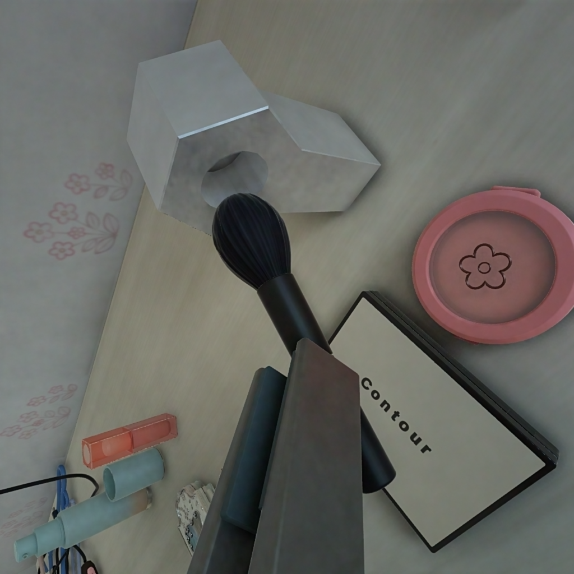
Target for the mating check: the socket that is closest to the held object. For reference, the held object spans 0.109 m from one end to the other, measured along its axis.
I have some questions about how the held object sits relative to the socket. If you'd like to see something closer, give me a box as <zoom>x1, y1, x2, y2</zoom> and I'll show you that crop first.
<zoom>50, 80, 360, 390</zoom>
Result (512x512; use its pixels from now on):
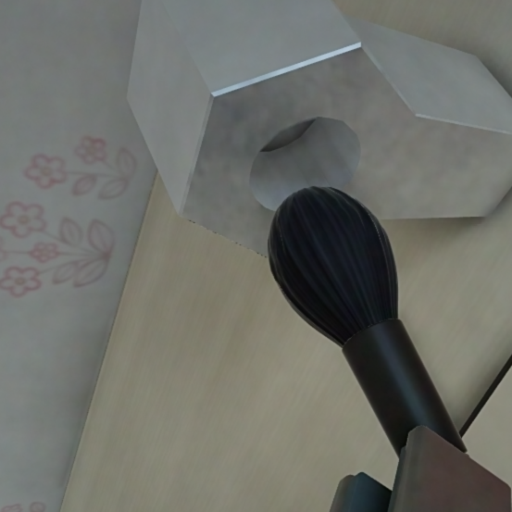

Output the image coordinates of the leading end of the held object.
[300, 198]

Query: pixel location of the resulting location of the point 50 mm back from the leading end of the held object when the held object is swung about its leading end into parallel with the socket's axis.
[399, 373]

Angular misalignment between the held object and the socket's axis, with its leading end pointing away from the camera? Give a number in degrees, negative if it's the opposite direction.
-6.9

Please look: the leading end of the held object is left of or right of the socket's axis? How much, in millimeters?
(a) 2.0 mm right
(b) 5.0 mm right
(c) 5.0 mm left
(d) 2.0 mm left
c

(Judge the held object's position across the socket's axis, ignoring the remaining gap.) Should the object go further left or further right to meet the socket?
right

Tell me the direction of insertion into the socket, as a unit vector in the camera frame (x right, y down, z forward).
[-0.46, -0.80, 0.39]

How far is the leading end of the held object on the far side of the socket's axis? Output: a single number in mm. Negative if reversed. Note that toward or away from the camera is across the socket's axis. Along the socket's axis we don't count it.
2.1

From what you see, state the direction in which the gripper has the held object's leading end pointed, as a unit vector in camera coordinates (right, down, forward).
[-0.45, -0.85, 0.28]

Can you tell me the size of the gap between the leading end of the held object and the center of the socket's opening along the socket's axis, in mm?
4.9 mm

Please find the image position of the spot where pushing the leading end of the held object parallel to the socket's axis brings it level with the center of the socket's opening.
[292, 184]

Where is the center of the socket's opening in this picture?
[307, 168]

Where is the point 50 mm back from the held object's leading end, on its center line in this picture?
[396, 384]
